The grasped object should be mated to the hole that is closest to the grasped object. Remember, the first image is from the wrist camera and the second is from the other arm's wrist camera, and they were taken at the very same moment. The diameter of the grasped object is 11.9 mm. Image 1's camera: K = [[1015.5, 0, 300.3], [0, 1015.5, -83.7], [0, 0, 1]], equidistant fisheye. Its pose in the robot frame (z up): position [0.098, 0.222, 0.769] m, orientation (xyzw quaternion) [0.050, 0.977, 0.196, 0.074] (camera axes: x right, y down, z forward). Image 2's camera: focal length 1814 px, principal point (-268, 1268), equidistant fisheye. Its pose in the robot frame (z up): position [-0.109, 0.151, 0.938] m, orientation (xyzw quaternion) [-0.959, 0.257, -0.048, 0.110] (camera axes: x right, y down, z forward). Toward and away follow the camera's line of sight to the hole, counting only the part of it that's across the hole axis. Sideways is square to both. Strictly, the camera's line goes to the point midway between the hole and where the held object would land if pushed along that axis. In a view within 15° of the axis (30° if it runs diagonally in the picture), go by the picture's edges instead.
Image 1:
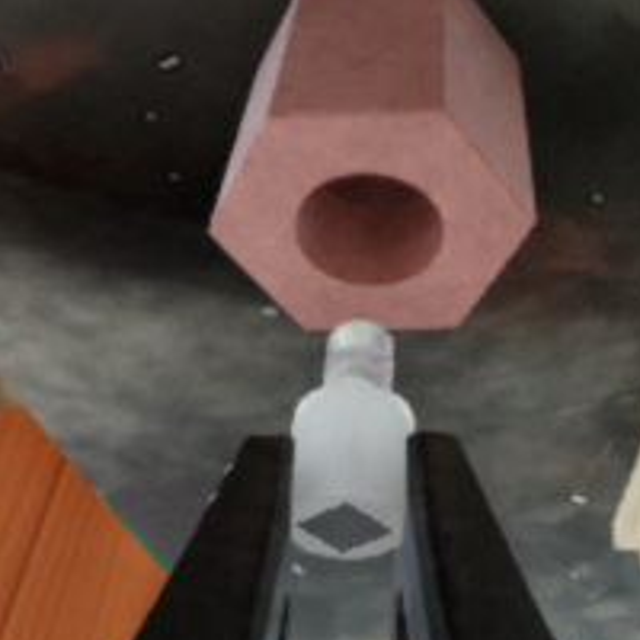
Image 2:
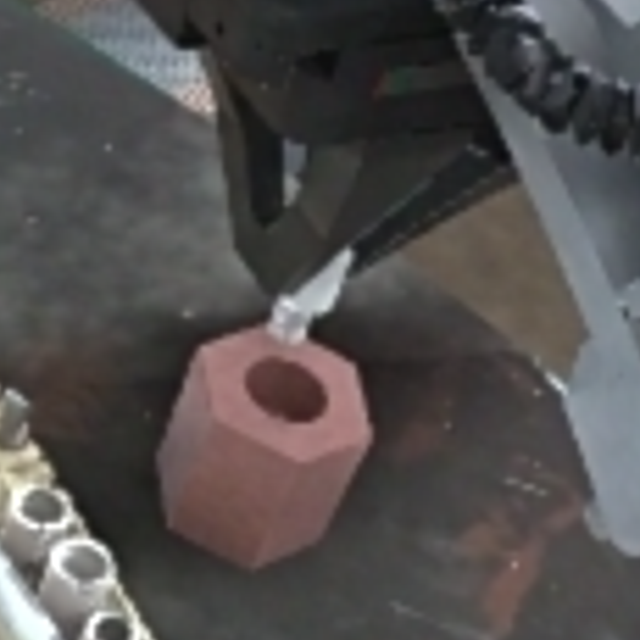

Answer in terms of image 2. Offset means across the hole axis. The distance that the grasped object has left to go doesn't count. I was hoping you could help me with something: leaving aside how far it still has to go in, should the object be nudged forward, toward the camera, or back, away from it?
forward

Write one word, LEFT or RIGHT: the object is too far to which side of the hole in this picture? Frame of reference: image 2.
LEFT

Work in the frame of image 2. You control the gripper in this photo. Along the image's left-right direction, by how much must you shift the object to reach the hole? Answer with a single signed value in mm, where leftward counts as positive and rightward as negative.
-4.6 mm
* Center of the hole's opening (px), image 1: (368, 232)
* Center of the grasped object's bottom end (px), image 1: (360, 341)
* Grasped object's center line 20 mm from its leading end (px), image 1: (348, 487)
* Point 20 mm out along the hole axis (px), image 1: (354, 361)
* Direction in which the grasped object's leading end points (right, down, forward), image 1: [0.10, -0.38, 0.92]
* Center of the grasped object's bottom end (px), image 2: (286, 330)
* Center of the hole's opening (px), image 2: (286, 390)
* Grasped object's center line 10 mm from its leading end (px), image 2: (300, 296)
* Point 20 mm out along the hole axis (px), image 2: (316, 323)
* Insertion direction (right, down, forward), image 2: [-0.04, 0.24, 0.97]
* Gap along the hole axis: 0.0116 m
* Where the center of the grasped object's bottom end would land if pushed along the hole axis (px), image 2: (269, 368)
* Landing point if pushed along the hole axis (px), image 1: (368, 270)
